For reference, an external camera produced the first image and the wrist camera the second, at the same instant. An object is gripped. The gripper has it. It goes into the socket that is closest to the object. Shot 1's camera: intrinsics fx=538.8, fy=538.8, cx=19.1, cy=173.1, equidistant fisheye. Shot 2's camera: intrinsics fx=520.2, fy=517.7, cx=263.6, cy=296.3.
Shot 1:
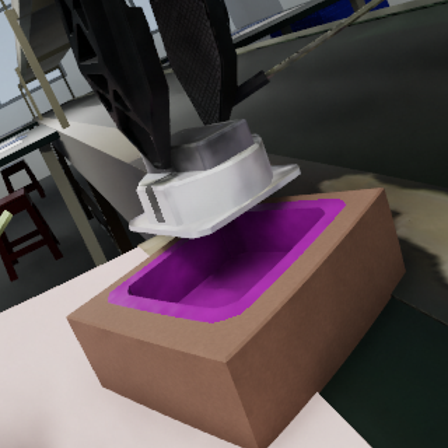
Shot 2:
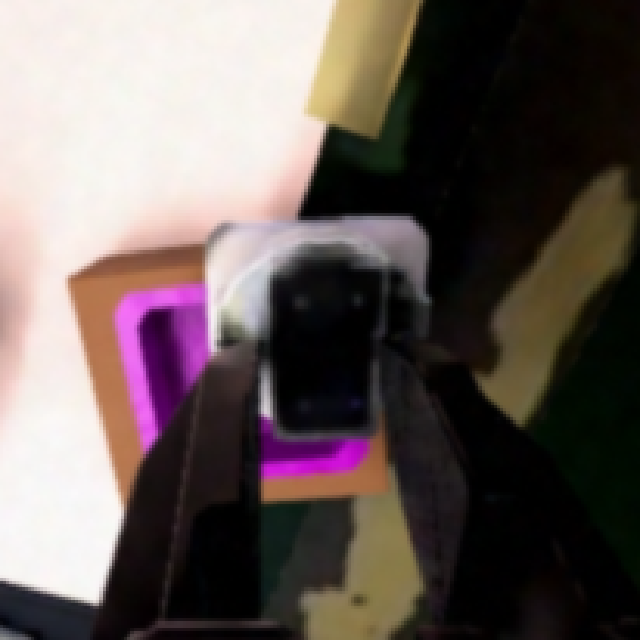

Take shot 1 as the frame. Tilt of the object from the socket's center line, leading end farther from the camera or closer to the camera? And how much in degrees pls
closer, 1 degree

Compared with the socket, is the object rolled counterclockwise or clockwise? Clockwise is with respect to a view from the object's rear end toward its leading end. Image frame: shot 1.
clockwise

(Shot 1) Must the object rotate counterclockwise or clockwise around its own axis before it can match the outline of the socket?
counterclockwise

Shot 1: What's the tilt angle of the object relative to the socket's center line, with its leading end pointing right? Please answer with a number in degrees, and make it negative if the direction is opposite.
-3

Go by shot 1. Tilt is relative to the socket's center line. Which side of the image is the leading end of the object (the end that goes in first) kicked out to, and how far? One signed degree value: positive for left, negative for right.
3°

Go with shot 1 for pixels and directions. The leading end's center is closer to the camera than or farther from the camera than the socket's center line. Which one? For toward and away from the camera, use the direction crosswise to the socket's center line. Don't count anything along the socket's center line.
farther
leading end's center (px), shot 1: (215, 204)
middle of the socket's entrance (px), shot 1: (225, 252)
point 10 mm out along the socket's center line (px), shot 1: (213, 223)
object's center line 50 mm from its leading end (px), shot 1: (163, 69)
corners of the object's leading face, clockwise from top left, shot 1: (124, 233), (223, 176), (309, 172), (203, 244)
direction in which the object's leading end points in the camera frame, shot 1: [0.40, 0.91, 0.10]
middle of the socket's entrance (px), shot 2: (244, 385)
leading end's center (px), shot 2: (314, 315)
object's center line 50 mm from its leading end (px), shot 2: (346, 423)
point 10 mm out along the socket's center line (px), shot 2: (241, 403)
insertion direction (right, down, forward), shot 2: [0.05, -0.28, 0.96]
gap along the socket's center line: 6.3 mm
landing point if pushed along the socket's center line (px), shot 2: (313, 307)
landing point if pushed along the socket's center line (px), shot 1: (221, 220)
